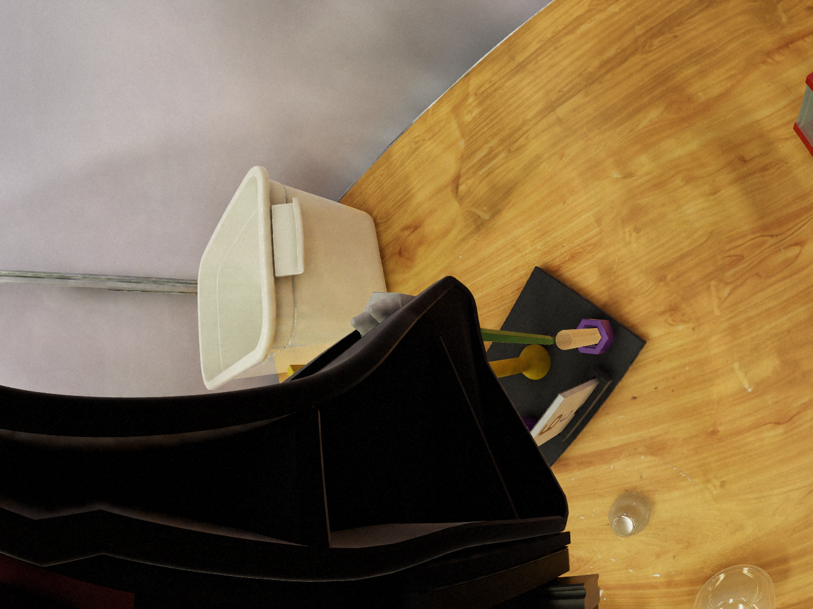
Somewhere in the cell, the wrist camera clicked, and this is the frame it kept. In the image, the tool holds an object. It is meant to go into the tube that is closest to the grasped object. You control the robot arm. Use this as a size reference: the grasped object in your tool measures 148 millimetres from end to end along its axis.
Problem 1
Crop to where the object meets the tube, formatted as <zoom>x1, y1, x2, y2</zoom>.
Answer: <zoom>510, 280, 610, 380</zoom>
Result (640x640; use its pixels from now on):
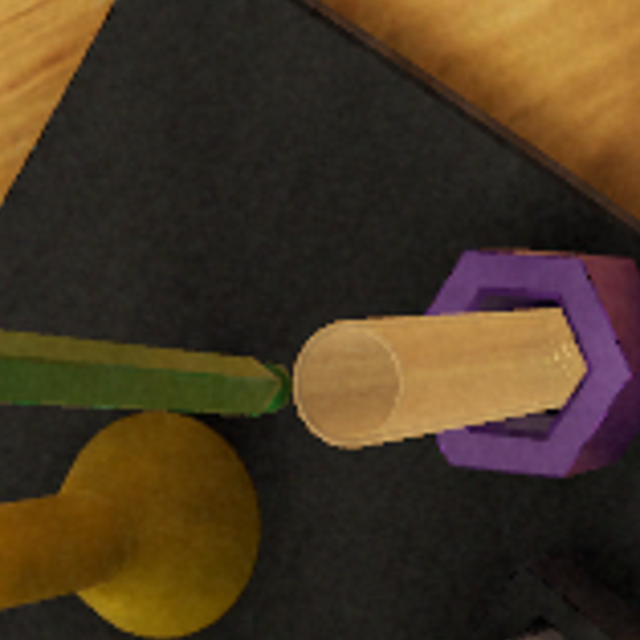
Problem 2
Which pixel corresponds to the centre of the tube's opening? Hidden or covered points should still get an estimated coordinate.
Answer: (349, 384)
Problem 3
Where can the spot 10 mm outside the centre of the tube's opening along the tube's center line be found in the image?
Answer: (310, 388)
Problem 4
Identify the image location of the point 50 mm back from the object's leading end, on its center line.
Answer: (56, 370)
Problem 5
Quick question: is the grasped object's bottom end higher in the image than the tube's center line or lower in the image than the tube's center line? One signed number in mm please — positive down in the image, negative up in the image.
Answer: 0
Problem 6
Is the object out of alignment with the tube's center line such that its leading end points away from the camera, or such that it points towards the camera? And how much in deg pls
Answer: away, 4.7°
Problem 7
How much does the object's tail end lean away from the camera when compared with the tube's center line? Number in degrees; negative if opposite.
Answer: -4.7
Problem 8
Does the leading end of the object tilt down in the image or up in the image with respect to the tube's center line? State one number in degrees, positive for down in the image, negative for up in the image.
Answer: 3.5
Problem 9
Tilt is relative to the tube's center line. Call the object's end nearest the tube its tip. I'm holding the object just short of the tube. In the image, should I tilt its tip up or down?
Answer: Up
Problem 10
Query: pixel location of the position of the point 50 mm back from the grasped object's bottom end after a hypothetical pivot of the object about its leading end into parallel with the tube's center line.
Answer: (12, 416)
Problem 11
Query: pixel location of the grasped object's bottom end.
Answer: (276, 388)
